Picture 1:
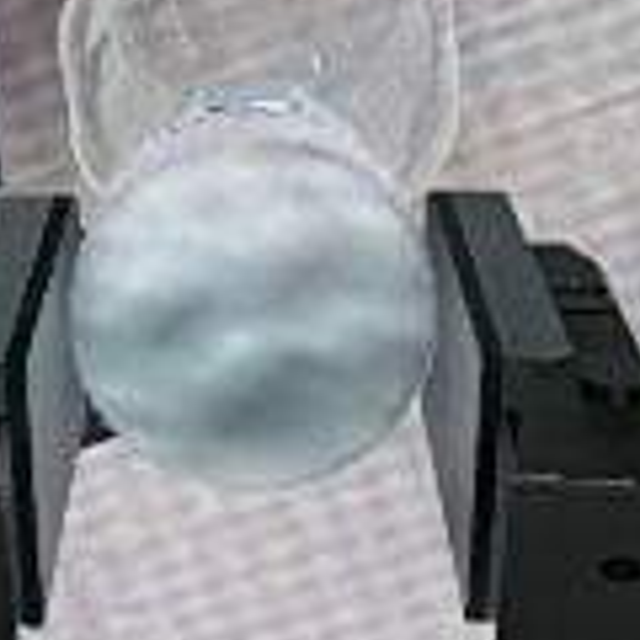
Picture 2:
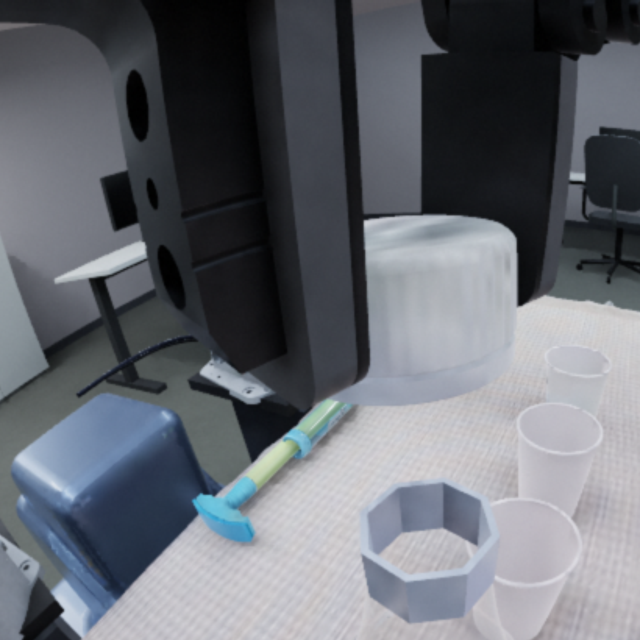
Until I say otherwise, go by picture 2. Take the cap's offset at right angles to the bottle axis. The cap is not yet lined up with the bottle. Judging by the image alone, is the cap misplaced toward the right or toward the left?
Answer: Toward the left
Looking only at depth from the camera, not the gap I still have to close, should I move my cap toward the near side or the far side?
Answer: Toward the near side.
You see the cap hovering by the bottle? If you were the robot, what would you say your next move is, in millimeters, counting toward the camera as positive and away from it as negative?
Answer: +2 mm
